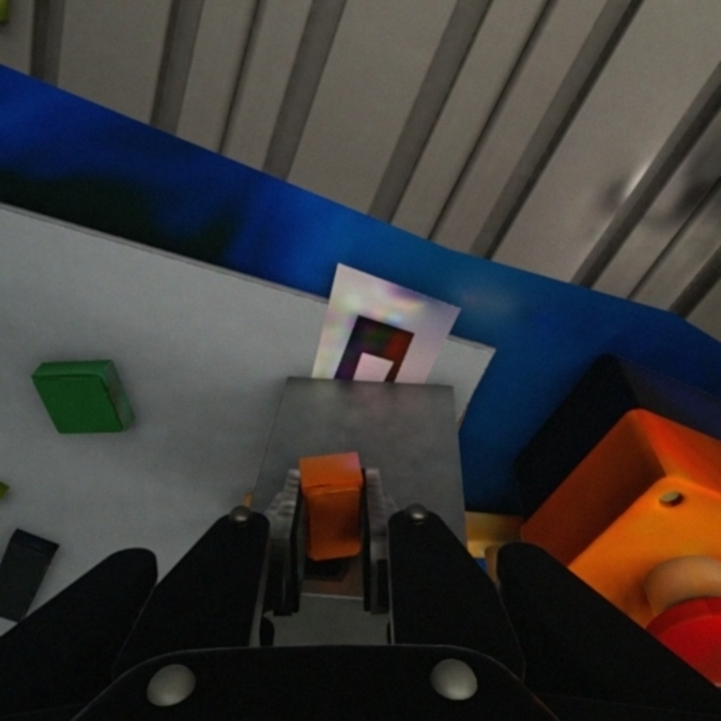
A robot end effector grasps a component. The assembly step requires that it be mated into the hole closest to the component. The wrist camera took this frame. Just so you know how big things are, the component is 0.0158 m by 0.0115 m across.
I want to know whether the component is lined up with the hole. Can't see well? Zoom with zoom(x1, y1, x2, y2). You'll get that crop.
zoom(240, 420, 450, 630)
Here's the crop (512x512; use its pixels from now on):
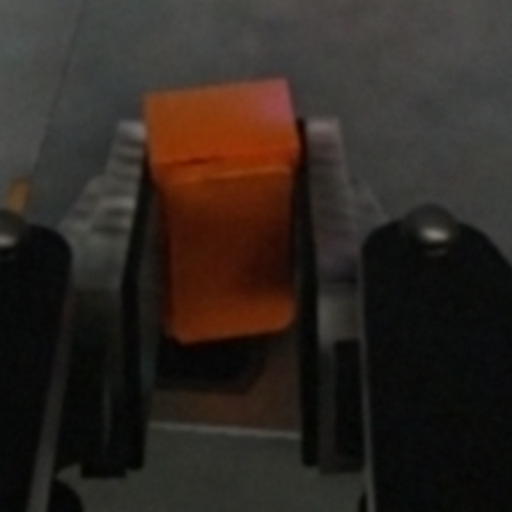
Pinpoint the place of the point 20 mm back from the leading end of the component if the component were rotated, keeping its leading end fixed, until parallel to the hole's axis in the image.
[225, 186]
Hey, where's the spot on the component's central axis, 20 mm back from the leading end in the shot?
[223, 196]
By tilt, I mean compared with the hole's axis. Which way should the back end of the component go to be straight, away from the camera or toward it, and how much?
Away from the camera, 4 degrees.
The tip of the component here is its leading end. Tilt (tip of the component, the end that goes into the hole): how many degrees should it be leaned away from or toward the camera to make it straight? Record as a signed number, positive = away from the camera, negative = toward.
-4°
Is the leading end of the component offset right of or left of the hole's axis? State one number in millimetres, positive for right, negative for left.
7.5
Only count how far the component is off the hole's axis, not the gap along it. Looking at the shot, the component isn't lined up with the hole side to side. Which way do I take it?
Left
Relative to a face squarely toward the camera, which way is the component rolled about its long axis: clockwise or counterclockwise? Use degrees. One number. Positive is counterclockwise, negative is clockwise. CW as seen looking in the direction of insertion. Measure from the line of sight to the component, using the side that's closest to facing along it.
6
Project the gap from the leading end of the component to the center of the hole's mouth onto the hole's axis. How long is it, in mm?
2.9 mm
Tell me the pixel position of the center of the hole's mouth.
[165, 317]
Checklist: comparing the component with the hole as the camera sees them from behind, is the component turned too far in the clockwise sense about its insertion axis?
No
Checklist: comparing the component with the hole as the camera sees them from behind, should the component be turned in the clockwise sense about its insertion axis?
Yes
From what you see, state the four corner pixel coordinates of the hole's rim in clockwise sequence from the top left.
[93, 257], [258, 268], [244, 382], [66, 369]
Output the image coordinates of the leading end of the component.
[227, 301]
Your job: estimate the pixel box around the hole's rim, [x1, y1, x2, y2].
[66, 257, 258, 382]
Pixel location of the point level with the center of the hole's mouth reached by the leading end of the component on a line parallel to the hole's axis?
[227, 316]
